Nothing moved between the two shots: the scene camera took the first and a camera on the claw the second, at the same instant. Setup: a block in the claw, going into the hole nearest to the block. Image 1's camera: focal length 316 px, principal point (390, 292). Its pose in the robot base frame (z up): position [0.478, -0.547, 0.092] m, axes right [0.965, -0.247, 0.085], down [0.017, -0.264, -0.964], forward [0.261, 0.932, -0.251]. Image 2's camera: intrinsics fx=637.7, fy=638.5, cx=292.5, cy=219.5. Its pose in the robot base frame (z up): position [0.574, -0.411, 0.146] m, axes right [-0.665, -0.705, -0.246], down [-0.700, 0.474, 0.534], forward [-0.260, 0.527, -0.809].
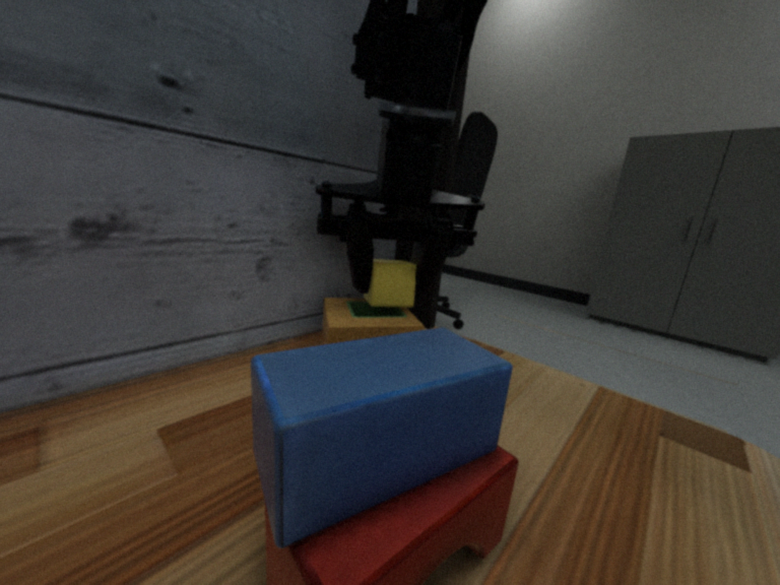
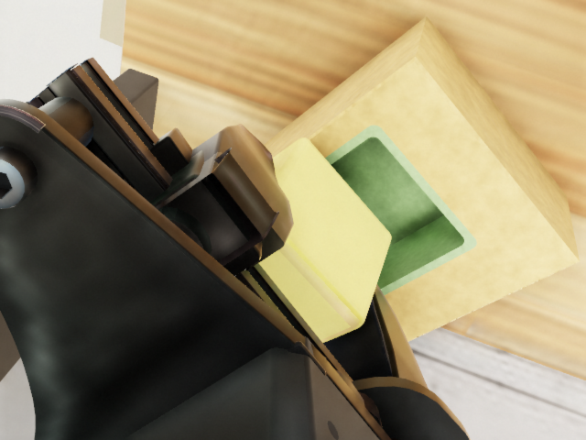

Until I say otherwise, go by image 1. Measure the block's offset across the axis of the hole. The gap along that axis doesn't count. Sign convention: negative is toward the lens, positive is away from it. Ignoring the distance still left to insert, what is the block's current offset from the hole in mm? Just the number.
11
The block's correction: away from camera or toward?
Toward the camera.
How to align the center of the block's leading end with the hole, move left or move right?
Left
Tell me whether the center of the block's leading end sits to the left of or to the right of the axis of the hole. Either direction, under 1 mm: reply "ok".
Right
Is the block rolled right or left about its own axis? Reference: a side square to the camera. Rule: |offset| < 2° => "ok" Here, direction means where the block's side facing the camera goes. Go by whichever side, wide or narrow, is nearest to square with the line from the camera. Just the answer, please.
Right
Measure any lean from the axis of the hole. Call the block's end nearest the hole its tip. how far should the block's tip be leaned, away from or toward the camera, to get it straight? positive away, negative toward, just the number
+5°
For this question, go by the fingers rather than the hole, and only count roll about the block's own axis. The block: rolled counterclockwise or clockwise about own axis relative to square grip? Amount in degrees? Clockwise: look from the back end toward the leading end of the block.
Counterclockwise, 6°
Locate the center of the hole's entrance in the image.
(375, 308)
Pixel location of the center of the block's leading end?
(387, 302)
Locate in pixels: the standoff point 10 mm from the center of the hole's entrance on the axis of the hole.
(376, 294)
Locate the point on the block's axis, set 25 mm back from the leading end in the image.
(390, 268)
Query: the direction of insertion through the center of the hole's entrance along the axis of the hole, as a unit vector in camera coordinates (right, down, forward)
[-0.08, 0.96, 0.25]
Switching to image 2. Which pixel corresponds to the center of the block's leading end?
(305, 213)
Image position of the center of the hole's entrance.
(366, 224)
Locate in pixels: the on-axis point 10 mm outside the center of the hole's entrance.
(358, 249)
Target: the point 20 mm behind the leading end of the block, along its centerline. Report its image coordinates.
(275, 268)
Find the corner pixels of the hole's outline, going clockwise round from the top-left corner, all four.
(270, 207), (374, 133), (467, 242), (359, 300)
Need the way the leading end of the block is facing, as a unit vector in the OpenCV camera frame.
[0.31, -0.56, 0.77]
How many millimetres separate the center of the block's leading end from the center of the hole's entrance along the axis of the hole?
2 mm
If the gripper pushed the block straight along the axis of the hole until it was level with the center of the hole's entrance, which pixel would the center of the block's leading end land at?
(306, 210)
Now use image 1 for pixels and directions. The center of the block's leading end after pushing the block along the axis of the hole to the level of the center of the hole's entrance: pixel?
(387, 304)
